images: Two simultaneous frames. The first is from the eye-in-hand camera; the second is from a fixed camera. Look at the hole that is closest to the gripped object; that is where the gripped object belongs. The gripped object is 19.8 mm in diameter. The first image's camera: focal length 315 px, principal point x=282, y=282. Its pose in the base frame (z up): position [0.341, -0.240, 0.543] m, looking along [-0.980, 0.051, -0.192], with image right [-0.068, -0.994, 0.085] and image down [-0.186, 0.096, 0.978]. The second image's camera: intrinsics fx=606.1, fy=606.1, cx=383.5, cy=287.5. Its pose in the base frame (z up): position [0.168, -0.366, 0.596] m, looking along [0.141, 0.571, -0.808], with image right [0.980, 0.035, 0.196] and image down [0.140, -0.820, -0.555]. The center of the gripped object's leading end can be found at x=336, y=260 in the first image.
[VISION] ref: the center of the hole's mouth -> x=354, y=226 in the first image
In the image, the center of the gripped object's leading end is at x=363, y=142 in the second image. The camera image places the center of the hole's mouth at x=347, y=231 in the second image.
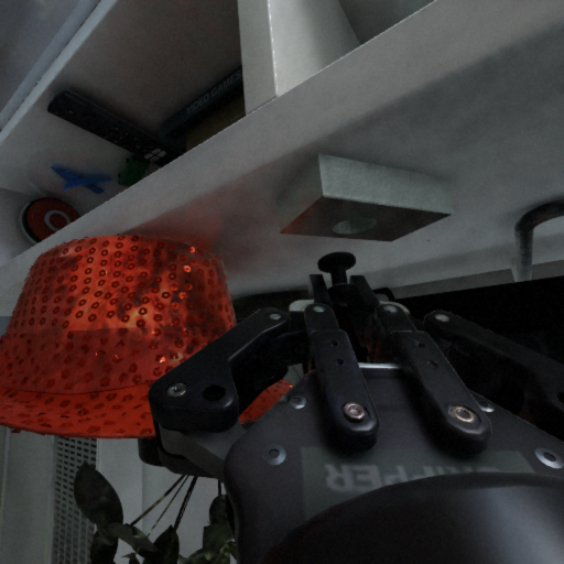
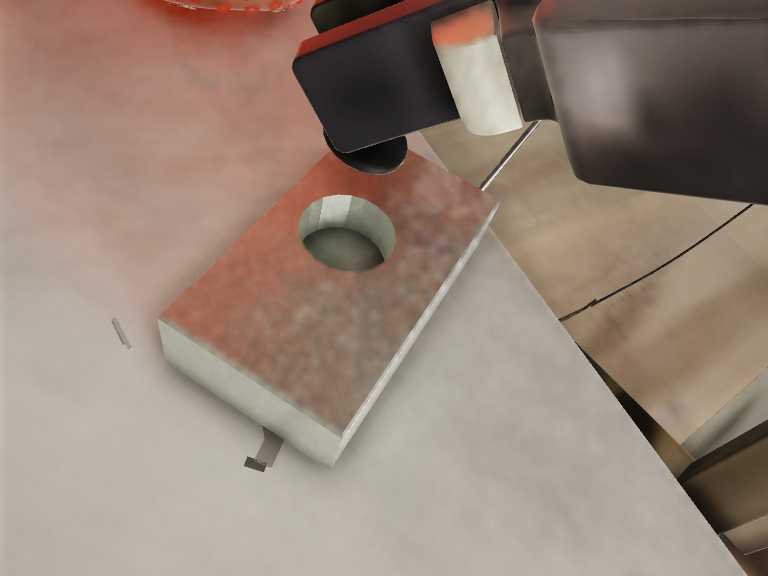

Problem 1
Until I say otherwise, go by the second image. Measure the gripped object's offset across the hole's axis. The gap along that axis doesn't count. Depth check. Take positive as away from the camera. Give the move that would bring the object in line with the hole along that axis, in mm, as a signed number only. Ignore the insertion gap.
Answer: -11.9
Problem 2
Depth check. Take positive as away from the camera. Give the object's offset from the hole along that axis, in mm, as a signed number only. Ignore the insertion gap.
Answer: +11.9
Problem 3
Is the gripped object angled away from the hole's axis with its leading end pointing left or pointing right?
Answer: left
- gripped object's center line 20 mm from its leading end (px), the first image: x=341, y=295
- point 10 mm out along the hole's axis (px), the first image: x=357, y=244
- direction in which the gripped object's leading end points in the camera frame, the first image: [-0.08, -0.92, 0.39]
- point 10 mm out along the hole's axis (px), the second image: x=354, y=203
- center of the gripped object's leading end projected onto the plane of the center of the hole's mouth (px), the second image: x=351, y=195
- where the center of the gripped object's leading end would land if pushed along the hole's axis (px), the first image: x=332, y=228
